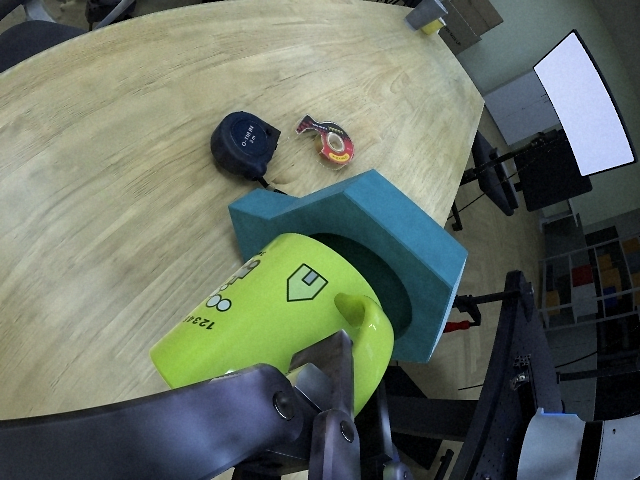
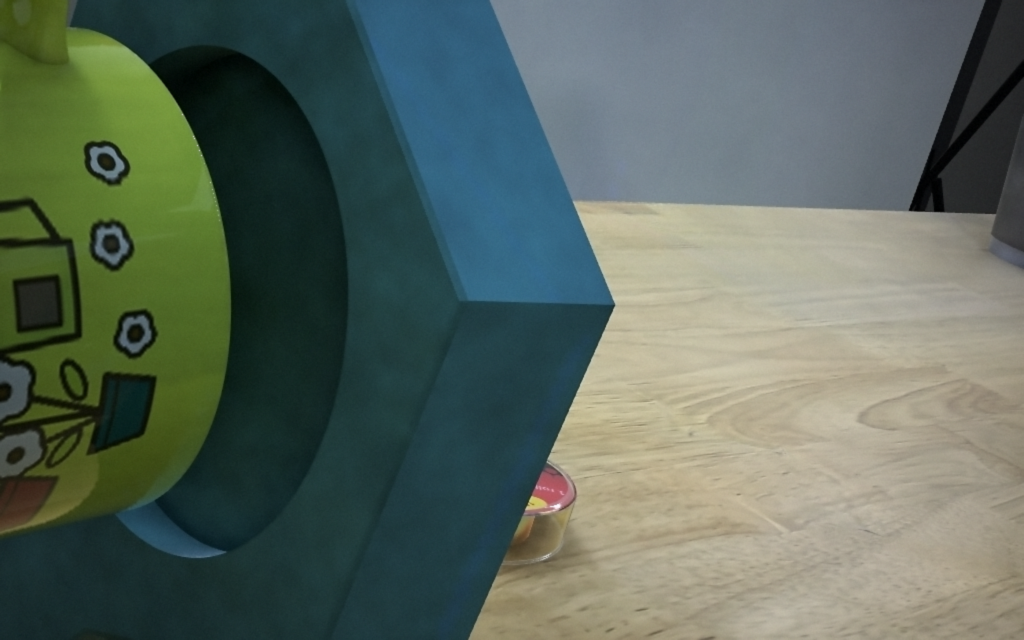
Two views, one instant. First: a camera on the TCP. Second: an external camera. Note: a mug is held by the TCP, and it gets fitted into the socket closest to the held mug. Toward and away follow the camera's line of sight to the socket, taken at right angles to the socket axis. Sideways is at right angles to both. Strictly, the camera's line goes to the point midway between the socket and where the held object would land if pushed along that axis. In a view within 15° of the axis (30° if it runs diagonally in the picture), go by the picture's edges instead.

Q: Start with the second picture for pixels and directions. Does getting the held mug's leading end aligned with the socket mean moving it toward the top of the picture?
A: No
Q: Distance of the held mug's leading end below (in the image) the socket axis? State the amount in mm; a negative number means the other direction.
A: -4.7
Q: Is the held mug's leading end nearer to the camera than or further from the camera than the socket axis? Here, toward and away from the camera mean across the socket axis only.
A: Further
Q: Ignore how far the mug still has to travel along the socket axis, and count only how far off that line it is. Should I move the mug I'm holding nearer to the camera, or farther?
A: I should move it nearer.
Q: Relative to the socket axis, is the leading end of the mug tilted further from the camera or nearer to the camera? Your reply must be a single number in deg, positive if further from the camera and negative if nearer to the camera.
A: 1
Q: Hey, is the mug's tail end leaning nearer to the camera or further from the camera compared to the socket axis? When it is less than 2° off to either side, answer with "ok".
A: ok
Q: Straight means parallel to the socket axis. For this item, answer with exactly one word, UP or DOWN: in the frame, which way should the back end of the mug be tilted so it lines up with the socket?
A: UP
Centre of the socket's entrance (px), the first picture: (346, 293)
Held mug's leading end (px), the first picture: (324, 289)
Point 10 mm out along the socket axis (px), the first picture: (338, 304)
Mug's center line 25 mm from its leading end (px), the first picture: (297, 318)
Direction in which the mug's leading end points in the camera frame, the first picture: [0.62, -0.59, 0.52]
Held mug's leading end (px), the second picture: (88, 271)
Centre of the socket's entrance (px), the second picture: (186, 301)
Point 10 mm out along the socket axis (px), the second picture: (137, 300)
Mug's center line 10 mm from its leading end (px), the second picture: (38, 277)
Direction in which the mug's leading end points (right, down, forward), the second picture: [0.70, -0.12, 0.70]
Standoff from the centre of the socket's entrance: 12.1 mm
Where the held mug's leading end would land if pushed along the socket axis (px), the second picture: (147, 273)
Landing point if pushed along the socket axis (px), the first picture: (335, 277)
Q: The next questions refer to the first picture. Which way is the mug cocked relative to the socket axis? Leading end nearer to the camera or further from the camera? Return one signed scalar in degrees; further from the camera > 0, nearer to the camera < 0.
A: -8
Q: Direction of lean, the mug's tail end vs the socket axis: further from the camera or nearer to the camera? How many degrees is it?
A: 8° further
